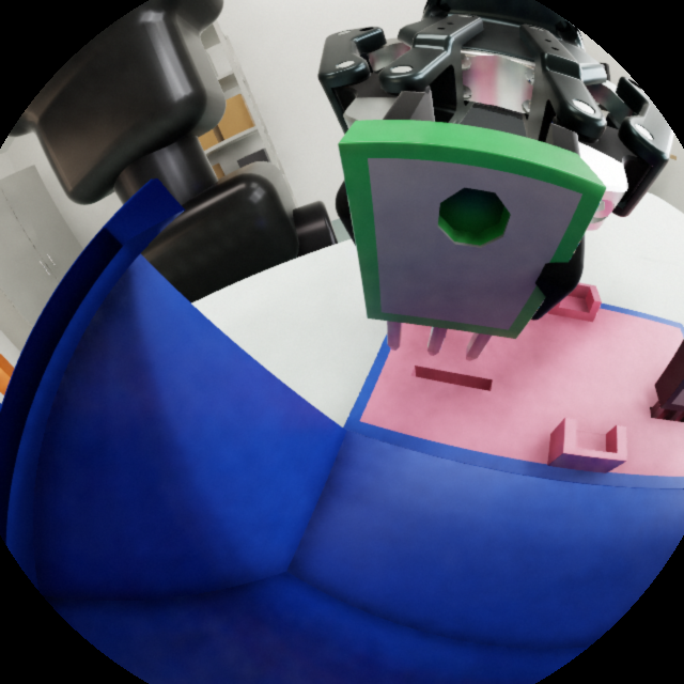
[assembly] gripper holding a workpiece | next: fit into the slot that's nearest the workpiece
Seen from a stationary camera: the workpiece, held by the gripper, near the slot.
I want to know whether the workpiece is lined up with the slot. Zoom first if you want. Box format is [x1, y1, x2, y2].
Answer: [180, 100, 570, 490]
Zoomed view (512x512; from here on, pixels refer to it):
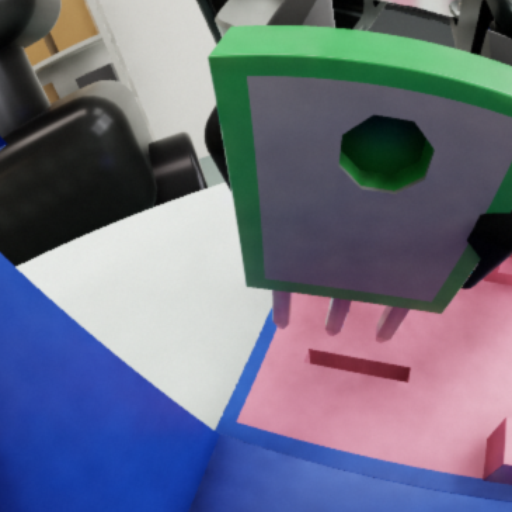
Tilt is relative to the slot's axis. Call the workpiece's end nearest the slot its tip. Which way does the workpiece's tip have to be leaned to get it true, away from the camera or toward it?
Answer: Toward
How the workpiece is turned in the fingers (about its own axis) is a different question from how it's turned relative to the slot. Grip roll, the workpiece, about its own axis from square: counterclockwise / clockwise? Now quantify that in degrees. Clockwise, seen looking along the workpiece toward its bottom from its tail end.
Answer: 16° counterclockwise
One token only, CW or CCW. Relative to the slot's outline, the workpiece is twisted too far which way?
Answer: CCW
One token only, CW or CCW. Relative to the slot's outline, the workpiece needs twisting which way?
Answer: CW
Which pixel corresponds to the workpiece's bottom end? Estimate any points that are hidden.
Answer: (331, 333)
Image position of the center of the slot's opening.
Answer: (357, 365)
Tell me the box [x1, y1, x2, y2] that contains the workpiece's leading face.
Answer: [276, 321, 383, 344]
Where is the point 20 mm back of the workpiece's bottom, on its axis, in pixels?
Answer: (348, 275)
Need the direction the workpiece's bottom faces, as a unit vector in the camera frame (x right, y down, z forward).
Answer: [0.16, 0.47, 0.87]
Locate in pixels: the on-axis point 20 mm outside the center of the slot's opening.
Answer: (360, 305)
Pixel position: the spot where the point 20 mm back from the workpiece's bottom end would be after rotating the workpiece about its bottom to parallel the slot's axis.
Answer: (326, 254)
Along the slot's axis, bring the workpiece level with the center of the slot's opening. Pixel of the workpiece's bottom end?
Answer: (332, 369)
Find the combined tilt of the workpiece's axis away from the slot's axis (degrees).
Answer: 15
